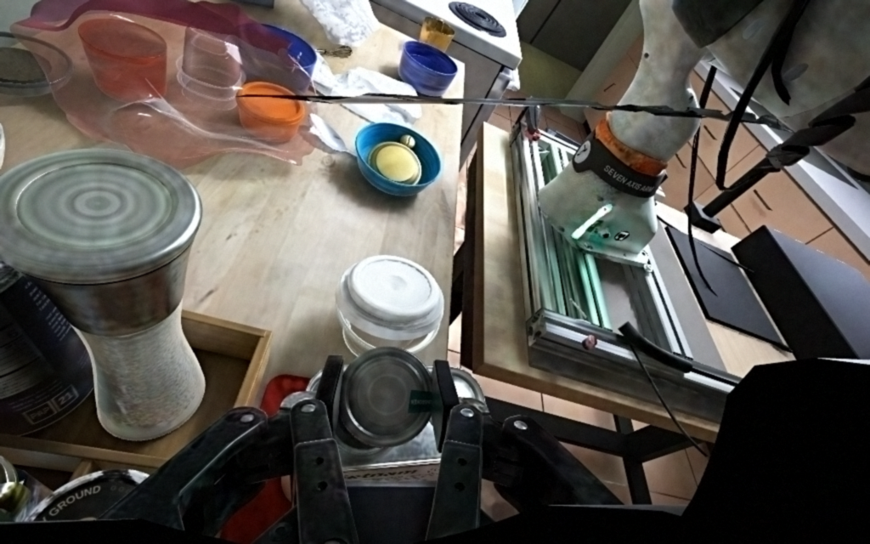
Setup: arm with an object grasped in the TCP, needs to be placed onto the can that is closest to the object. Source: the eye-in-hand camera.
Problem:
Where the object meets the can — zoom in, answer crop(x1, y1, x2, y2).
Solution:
crop(270, 320, 490, 540)
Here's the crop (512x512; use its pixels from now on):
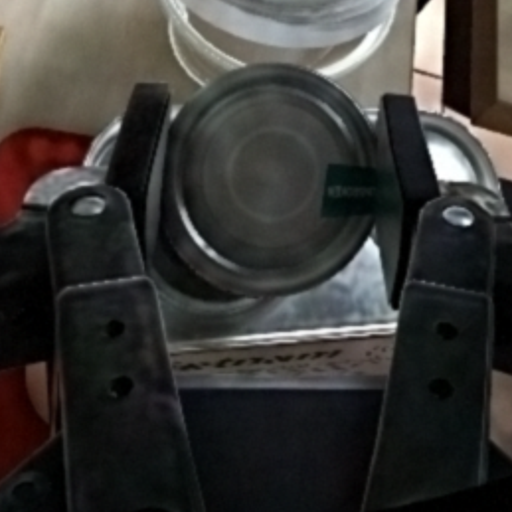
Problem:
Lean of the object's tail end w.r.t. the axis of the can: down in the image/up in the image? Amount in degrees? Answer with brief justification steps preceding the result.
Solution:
Lower end at (267, 182)
10 mm back along its center line: (272, 175)
If it were straight, that would be at (282, 163)
The difference has a component of 12.3 px down in the image
At about 4.97 px/mm, that's 12.3 / 4.97 = 2.5 mm
Its tail end leans asin(2.5 / 10) = 14° that way, so its lower end points up in the image
So: Down, 14°
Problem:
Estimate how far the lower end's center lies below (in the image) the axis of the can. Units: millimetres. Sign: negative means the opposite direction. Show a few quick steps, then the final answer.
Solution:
Lower end at (267, 182), can at (228, 203)
Gap along the axis ≈ 40.8 mm
Pushed straight on, it lands at (214, 247)
Its miss has a component of 45.1 px down in the image
Scale that way ≈ 4.24 px/mm
Offset = 45.1 / 4.24 = 10.6 mm
So: 10.6
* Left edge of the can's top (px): (148, 191)
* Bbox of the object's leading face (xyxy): [157, 77, 370, 297]
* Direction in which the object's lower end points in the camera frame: [-0.21, 0.42, 0.88]
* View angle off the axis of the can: 25°
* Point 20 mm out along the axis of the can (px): (252, 172)
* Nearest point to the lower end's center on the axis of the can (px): (281, 135)
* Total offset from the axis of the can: 10.9 mm
